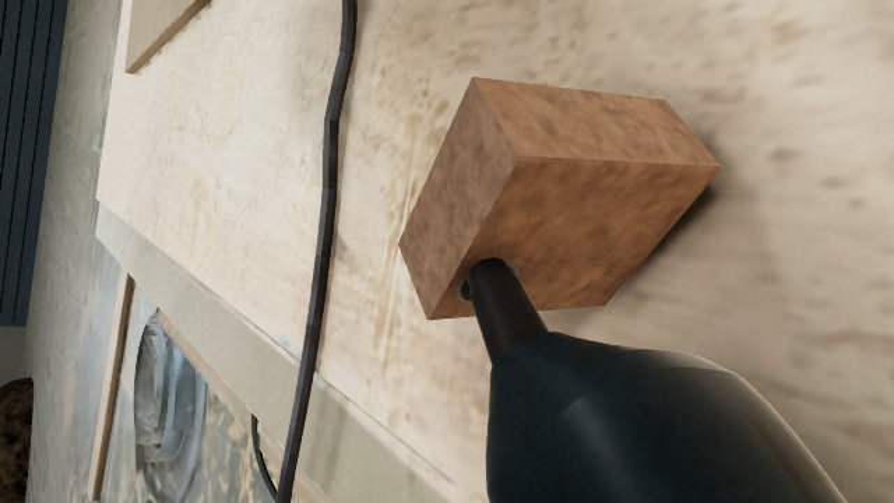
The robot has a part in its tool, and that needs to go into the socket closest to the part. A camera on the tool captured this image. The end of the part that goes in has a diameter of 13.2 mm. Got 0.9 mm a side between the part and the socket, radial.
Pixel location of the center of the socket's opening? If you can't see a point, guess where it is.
(487, 283)
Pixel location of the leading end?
(486, 271)
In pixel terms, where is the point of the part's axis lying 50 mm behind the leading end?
(570, 461)
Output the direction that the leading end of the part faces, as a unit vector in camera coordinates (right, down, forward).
[-0.28, -0.71, 0.64]
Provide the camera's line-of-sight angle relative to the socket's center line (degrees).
60 deg
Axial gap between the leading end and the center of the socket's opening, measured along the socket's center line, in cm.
0.05 cm
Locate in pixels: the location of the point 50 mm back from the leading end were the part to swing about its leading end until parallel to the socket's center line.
(578, 466)
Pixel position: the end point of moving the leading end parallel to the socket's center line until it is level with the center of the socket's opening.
(486, 269)
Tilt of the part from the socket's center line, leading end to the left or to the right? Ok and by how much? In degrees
right, 1 deg
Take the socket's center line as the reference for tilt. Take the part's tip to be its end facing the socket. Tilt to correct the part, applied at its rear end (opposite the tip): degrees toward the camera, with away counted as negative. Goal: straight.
-6°
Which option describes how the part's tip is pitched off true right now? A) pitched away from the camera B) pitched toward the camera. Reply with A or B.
A
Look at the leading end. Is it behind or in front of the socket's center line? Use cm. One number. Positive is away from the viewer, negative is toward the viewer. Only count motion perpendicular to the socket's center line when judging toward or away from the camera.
-0.63
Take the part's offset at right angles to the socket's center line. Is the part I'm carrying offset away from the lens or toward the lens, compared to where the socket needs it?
It's offset toward the lens.
